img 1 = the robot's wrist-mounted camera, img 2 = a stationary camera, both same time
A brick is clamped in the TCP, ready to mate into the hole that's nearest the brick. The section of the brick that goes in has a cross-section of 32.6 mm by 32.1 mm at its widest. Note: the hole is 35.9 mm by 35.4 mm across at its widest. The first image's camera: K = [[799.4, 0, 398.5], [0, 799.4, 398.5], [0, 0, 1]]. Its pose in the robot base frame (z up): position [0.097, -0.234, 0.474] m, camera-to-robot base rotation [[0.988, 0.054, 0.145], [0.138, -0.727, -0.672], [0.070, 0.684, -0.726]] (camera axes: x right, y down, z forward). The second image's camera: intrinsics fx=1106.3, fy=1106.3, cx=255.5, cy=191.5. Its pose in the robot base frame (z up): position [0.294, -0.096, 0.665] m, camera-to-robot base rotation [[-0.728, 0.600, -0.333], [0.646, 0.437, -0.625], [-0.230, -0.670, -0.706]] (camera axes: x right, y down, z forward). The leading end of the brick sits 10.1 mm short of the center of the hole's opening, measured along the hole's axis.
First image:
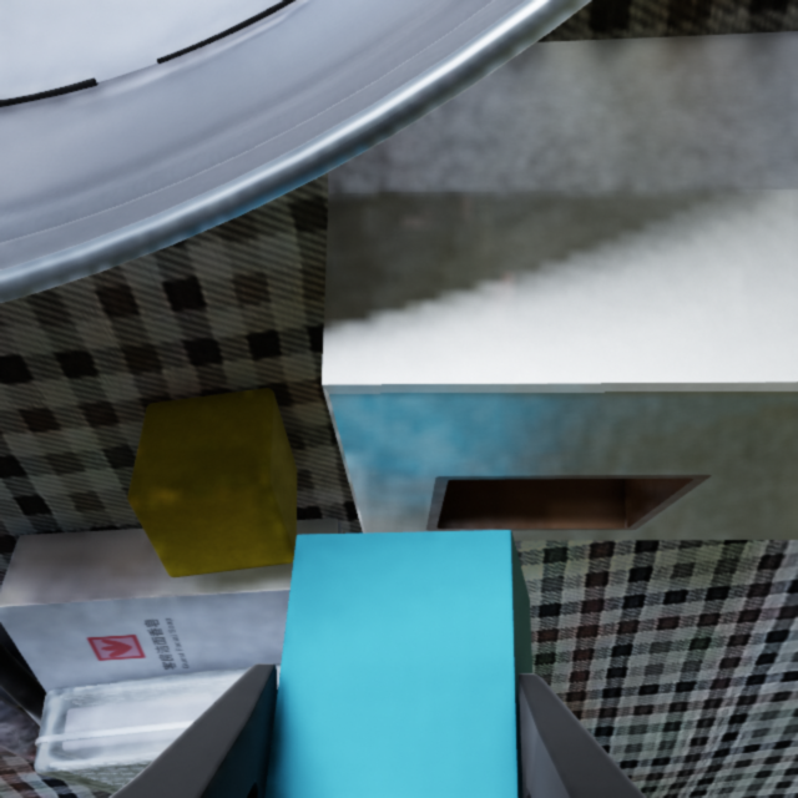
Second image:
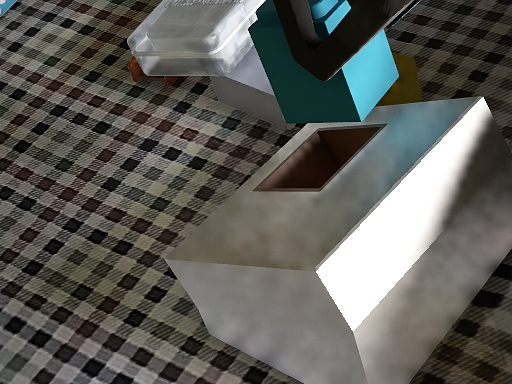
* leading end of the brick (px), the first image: (421,568)
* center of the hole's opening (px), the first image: (549,506)
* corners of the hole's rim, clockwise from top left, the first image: (445,479), (694,478), (630,528), (437,528)
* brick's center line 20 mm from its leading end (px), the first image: (414,700)
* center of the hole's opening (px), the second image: (318,157)
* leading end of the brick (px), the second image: (343,100)
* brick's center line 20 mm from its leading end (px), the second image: (326,51)
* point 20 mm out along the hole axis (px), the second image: (291,111)
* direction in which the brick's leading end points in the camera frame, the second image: [0.34, 0.82, 0.46]
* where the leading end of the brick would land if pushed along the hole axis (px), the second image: (356,123)
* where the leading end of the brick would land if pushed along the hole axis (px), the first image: (420,506)
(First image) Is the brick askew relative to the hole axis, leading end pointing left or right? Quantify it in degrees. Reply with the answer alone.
2.5° right
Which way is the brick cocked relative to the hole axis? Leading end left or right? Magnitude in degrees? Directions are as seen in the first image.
2.5° right
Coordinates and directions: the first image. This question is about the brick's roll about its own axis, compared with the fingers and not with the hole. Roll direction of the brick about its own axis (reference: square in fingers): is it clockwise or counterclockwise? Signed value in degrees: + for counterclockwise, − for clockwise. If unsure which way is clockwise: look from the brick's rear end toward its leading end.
+13.7
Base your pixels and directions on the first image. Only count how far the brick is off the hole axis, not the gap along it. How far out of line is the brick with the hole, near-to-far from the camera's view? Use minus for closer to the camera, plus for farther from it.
-2.9 mm
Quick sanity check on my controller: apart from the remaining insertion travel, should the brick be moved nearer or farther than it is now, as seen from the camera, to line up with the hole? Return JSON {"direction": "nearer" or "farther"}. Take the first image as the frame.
{"direction": "farther"}
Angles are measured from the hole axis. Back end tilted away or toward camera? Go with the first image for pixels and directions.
toward
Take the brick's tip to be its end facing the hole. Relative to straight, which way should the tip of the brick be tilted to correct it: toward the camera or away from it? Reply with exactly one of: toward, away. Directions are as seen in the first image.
toward
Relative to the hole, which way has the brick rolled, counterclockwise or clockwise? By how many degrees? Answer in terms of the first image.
13.2° counterclockwise
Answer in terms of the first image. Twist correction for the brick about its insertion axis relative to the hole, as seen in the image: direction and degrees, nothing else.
clockwise 13.2°
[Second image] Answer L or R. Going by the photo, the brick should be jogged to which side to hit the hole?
L
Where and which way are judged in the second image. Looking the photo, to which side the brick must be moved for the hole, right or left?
Left
